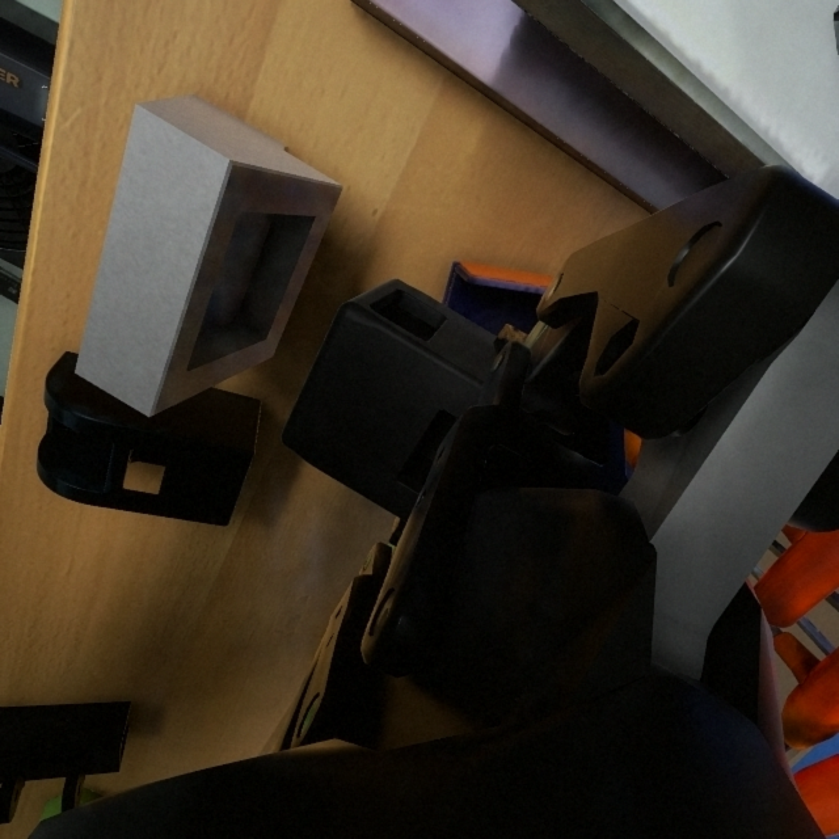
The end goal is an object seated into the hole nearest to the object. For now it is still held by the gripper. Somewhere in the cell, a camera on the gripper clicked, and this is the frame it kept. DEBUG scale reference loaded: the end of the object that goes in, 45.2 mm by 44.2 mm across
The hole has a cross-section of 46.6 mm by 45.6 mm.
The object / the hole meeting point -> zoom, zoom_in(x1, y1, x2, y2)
zoom_in(0, 120, 520, 640)
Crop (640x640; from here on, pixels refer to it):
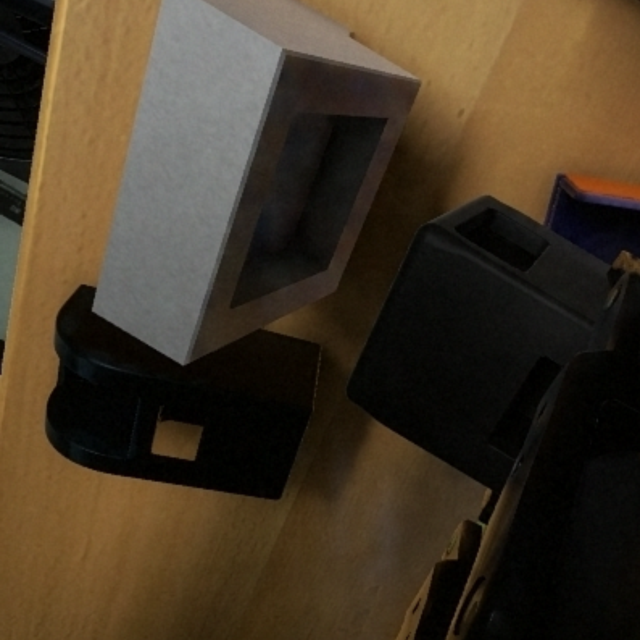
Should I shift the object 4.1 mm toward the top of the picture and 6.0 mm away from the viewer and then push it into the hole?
Not yet. Roll the object 2° clockwise, as seen from its back end. Then make that move, and push it straight in.
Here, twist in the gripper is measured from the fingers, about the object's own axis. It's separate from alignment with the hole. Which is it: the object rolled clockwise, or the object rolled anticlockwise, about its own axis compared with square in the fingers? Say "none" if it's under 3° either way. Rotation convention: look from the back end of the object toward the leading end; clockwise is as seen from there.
none
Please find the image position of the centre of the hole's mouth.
[314, 206]
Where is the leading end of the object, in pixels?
[414, 286]
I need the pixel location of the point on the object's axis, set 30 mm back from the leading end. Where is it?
[524, 353]
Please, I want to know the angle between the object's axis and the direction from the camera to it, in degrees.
79°
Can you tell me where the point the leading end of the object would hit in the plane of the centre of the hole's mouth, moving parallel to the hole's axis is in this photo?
[296, 216]
